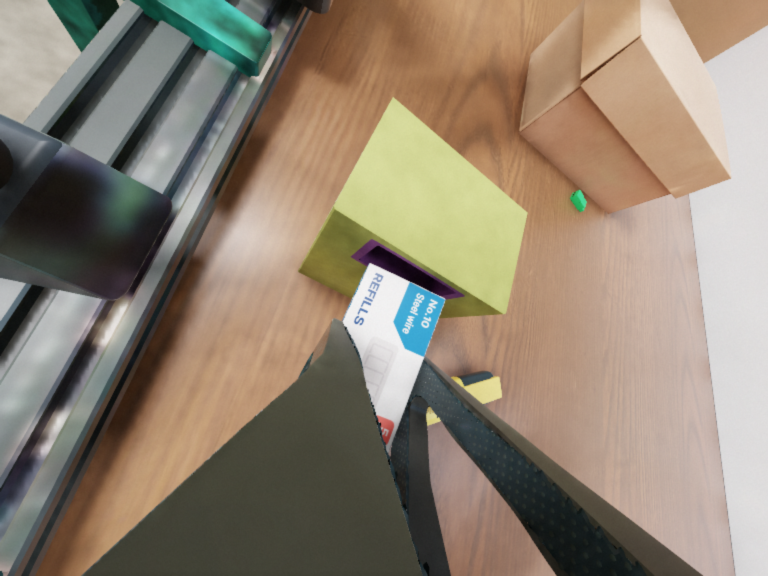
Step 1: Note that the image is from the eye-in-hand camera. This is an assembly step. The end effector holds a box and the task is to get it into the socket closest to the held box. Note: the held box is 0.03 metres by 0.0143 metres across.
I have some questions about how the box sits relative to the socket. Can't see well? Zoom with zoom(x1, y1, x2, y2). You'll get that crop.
zoom(300, 190, 520, 410)
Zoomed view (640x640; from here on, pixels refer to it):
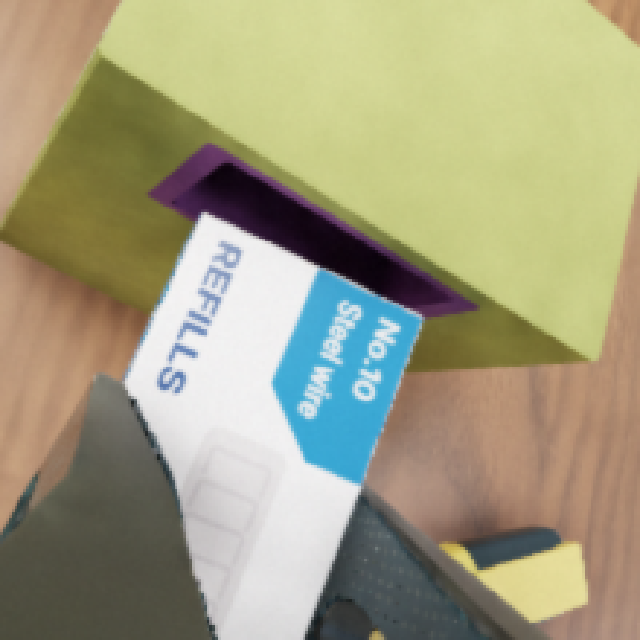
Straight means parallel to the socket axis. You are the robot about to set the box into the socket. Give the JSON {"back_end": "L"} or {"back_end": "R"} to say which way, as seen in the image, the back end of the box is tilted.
{"back_end": "L"}
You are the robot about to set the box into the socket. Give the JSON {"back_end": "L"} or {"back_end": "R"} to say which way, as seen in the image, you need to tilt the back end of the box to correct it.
{"back_end": "R"}
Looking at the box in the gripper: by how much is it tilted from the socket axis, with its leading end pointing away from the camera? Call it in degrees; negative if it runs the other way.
-6
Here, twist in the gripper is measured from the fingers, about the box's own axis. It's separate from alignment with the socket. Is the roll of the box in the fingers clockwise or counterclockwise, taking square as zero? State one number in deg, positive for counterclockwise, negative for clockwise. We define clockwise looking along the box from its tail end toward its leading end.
12
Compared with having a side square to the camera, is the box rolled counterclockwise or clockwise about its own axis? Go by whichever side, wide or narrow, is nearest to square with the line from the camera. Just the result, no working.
clockwise
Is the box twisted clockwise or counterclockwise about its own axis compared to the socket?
counterclockwise
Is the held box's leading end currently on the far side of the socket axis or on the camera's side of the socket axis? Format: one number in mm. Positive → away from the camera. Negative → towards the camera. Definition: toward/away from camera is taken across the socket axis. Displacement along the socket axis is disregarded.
0
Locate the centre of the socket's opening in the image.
(309, 249)
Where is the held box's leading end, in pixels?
(301, 273)
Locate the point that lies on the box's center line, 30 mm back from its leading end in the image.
(207, 497)
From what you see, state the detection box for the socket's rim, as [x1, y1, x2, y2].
[169, 159, 458, 316]
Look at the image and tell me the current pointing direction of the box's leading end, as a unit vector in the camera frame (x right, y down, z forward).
[0.39, -0.89, 0.22]
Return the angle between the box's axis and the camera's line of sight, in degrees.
75°
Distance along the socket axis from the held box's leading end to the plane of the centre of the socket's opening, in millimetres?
4 mm
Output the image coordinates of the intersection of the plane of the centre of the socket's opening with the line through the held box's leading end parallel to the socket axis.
(310, 249)
